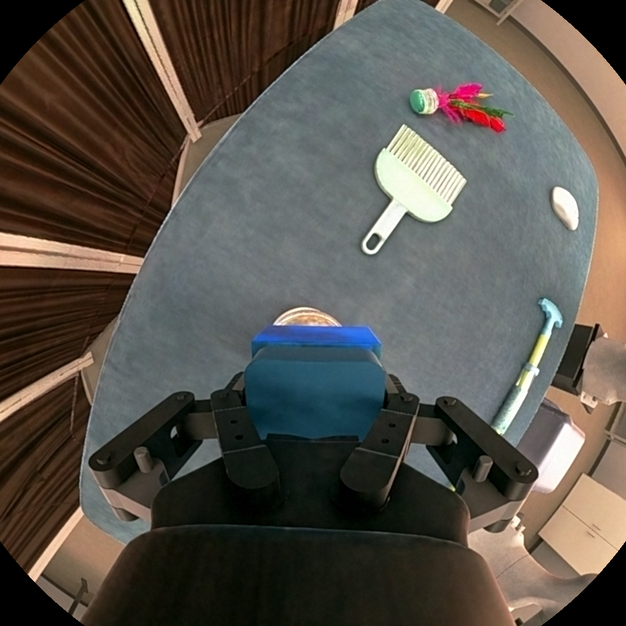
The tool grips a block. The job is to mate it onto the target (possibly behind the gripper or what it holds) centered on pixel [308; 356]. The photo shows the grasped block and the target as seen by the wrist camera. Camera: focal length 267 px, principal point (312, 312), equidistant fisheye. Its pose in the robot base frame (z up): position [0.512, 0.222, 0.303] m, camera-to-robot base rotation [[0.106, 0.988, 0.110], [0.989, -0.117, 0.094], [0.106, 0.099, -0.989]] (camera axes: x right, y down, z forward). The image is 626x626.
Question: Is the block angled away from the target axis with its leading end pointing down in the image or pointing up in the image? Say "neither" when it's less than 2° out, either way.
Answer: Up
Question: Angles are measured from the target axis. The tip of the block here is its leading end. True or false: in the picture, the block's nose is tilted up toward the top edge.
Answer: True
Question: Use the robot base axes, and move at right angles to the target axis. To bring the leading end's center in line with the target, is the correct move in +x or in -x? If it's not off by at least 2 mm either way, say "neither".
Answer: +x
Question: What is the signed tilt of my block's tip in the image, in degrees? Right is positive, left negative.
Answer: 8.1°
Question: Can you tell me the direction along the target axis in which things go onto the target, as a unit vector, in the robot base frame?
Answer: [0.00, 0.00, -1.00]
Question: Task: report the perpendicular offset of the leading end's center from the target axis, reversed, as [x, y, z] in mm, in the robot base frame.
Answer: [8.6, 0.3, 0.0]
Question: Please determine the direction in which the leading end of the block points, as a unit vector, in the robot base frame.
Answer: [-0.05, 0.15, -0.99]
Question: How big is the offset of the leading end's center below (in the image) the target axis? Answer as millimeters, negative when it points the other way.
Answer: -8.5
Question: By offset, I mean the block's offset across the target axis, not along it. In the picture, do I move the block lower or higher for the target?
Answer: Move it lower in the picture.
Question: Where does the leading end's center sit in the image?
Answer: (316, 374)
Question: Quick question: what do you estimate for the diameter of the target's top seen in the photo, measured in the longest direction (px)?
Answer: 89
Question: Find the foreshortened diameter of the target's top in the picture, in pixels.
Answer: 85
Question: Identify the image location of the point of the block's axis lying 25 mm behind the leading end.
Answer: (315, 391)
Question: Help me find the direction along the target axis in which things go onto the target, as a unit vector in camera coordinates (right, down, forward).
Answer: [-0.11, -0.10, 0.99]
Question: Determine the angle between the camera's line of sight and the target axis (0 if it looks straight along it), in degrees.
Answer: 15.7
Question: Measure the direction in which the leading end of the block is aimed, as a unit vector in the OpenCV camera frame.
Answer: [0.04, -0.16, 0.99]
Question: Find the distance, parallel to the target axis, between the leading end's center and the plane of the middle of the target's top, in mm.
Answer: Hard to tell from this far: roughly 63 to 88 mm. A closer look would help.
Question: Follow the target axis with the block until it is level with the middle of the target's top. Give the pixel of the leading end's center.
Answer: (306, 346)
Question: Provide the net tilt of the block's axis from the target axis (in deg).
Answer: 8.9
